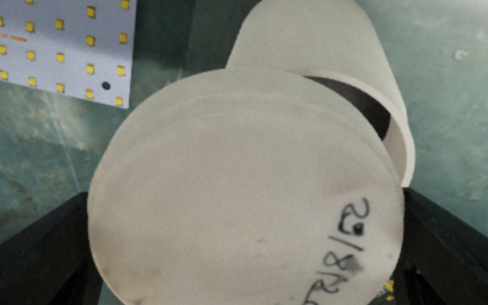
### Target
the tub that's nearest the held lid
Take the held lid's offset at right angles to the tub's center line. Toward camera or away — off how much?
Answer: 3 mm toward the camera.
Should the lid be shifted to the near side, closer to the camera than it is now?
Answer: No
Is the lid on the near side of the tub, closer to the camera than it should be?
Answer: Yes
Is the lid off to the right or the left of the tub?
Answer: It's off to the left.
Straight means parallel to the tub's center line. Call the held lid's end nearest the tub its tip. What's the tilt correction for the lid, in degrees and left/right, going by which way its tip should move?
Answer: 7° right
